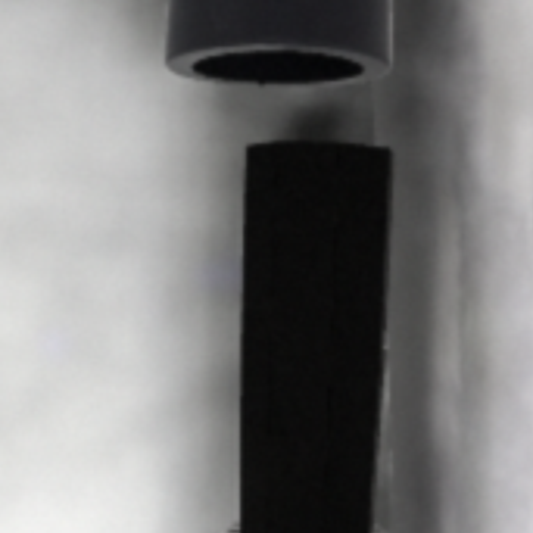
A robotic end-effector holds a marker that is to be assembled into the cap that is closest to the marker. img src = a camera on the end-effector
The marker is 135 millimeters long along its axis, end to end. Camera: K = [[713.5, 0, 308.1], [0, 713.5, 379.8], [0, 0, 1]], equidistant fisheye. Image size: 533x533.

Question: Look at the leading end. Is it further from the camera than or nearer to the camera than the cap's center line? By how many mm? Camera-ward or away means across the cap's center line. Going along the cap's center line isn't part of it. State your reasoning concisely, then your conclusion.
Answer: Leading end at [321, 148], cap at [278, 64]
Gap along the axis ≈ 7.4 mm
Pushed straight in, it lands at [323, 70]
Its miss has a component of 4.9 px further from the camera
Scale that way ≈ 2.1 px/mm
Offset = 4.9 / 2.1 = 2.3 mm
Final answer: 2.3 mm further

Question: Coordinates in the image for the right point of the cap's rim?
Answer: [365, 67]

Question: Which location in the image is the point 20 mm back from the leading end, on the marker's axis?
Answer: [313, 362]

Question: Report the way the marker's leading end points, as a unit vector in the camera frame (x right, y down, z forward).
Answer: [0.03, -0.97, -0.23]

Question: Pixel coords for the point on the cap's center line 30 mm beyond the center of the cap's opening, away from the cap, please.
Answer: [273, 394]
